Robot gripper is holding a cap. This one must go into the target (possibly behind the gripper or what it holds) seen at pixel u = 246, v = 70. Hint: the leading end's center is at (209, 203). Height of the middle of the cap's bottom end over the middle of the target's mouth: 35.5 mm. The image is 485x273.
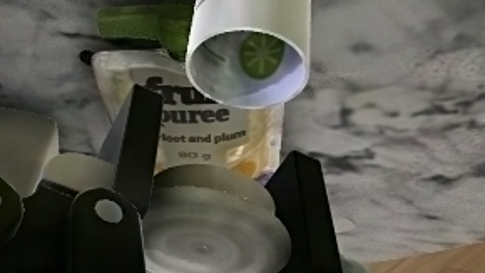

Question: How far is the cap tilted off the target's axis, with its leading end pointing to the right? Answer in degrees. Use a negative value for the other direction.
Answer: 2.7

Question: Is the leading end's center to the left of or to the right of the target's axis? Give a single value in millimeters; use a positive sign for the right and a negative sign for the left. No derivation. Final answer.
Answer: -5.3

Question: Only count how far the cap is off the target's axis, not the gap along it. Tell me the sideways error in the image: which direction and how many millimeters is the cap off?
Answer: Left, 5.3 mm

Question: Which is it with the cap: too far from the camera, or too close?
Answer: Too far from the camera, 2.0 mm.

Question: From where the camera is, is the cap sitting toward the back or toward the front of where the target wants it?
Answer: back

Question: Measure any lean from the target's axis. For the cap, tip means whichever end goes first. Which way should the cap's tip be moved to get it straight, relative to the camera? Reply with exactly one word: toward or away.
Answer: toward

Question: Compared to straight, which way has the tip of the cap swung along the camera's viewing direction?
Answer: Away from the camera
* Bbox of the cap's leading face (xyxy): [146, 164, 275, 237]
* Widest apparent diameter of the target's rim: 117 px
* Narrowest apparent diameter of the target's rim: 76 px
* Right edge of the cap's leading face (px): (274, 212)
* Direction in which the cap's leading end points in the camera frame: [0.15, -0.74, 0.65]
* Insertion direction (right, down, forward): [0.10, -0.79, 0.61]
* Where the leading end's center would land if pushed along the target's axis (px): (224, 74)
